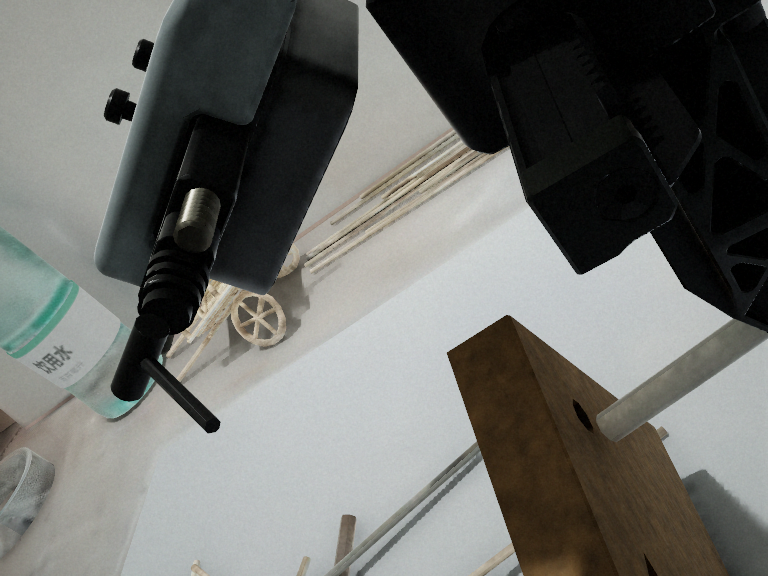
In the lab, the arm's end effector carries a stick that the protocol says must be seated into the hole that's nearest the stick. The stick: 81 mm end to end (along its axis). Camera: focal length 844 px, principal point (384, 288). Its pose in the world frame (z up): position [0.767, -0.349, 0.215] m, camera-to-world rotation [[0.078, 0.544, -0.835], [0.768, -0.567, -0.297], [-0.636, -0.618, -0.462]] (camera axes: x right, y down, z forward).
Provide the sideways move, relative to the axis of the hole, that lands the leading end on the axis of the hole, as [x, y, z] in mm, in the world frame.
[-2.5, 0.2, 4.3]
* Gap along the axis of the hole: 3 mm
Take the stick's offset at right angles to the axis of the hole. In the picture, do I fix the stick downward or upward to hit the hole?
Fix it upward in the picture.
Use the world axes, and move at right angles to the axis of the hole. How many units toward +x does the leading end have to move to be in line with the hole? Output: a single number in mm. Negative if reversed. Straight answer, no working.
-2
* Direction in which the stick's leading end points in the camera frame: [-0.64, 0.61, 0.46]
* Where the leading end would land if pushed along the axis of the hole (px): (595, 434)
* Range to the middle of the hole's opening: 19.6 cm
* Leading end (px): (606, 428)
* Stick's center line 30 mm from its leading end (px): (717, 350)
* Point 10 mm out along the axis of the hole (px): (621, 394)
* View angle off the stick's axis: 68°
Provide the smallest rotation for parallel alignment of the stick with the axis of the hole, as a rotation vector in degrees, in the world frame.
[-10, 1, 2]
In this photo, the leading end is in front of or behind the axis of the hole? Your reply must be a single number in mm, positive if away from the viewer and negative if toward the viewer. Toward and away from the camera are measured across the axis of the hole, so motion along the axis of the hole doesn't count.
1
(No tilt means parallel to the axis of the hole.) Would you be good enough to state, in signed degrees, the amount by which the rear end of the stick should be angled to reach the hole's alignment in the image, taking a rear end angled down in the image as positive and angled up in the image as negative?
+6°
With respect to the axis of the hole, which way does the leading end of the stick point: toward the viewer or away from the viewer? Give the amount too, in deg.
Away, 9°
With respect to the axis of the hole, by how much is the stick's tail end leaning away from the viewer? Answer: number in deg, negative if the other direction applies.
-9
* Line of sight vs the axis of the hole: 76°
